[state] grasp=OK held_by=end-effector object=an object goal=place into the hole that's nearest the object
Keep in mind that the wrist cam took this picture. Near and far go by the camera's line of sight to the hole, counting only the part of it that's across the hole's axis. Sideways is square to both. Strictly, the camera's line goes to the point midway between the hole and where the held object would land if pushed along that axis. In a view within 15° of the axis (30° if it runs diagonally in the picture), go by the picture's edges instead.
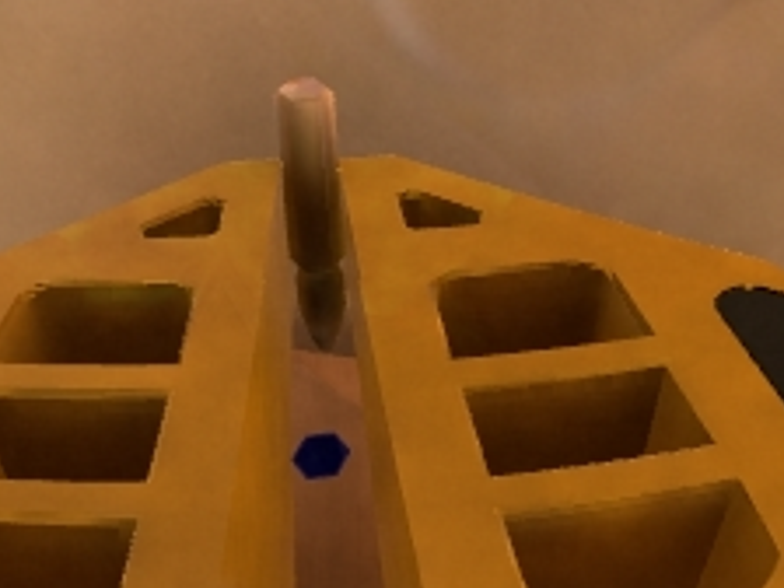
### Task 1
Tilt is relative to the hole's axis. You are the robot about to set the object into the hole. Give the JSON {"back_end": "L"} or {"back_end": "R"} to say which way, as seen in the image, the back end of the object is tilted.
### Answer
{"back_end": "R"}

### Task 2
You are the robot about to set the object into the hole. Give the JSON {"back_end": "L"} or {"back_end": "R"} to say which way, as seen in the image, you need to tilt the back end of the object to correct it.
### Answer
{"back_end": "L"}

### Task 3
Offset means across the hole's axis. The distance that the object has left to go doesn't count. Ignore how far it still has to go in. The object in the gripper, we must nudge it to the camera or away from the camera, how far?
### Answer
Away from the camera, 3 mm.

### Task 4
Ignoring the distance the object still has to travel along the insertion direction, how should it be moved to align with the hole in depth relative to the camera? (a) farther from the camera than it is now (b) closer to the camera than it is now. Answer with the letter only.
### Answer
a

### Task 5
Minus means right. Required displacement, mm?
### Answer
5 mm

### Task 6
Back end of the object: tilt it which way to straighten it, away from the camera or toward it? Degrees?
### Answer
Toward the camera, 10.7°

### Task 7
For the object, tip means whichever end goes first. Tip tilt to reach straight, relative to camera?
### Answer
10.7° away from the camera.
